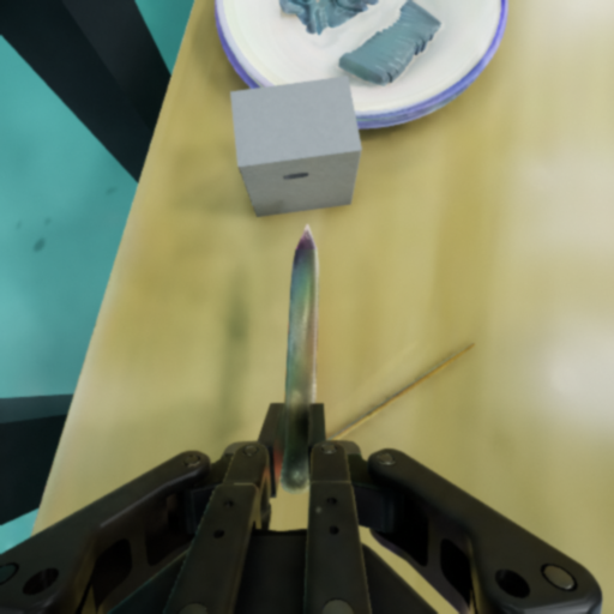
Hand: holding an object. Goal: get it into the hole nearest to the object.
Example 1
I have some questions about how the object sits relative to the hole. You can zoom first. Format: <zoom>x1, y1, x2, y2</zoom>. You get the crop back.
<zoom>210, 130, 430, 350</zoom>
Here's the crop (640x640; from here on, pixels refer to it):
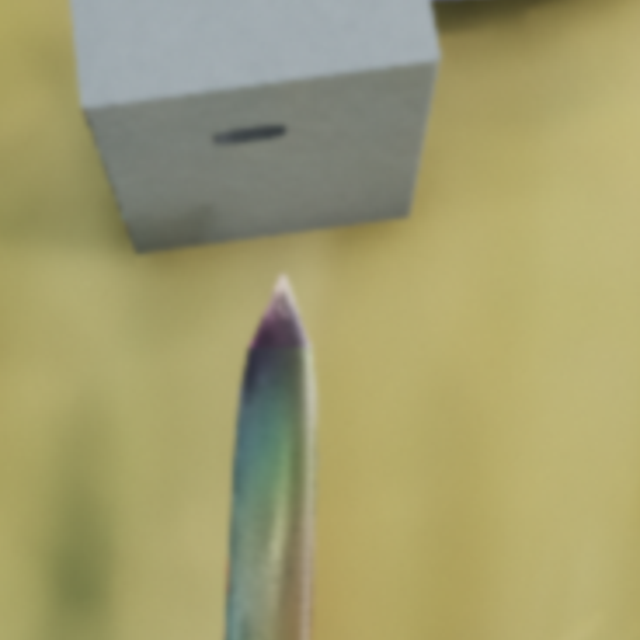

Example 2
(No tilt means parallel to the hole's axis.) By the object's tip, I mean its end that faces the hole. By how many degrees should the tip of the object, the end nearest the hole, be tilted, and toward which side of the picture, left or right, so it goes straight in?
10° to the left

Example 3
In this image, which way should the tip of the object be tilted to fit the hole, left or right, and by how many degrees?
Left, 10 degrees

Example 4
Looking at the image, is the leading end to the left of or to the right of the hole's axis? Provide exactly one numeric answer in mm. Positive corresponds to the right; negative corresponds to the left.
2.9

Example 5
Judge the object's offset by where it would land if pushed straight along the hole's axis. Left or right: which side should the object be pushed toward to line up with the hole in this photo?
left

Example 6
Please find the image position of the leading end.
(283, 274)

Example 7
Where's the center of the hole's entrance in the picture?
(248, 135)

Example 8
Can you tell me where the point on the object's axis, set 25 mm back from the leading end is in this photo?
(277, 399)

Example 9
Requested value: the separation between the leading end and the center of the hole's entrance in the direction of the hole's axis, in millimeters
32.7

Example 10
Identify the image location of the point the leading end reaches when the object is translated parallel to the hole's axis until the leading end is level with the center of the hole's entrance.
(261, 120)
